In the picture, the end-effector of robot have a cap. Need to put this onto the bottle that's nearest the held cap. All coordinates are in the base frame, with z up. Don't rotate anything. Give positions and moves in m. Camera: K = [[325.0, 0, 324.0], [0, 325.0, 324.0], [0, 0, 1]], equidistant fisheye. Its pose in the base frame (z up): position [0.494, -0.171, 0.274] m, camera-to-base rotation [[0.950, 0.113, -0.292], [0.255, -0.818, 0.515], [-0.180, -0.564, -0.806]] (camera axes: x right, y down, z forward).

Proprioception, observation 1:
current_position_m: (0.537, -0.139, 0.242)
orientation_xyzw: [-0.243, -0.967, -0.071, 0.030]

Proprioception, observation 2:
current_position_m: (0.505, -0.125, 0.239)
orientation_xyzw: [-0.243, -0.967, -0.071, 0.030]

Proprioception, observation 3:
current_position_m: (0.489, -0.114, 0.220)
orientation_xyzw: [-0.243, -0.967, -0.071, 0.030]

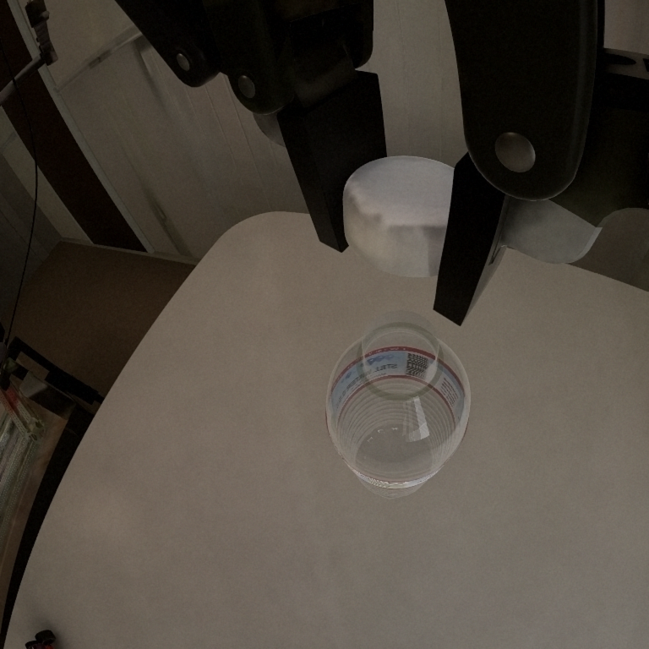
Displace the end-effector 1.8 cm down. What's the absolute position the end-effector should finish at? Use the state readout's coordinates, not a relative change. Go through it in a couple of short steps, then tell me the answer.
Now at (0.489, -0.114, 0.220)
Move by (0.000, 0.000, -0.018)
x: 0.489 + 0.000 = 0.489
y: -0.114 + 0.000 = -0.114
z: 0.220 - 0.018 = 0.202
Answer: (0.489, -0.114, 0.202)

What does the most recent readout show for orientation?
[-0.243, -0.967, -0.071, 0.030]
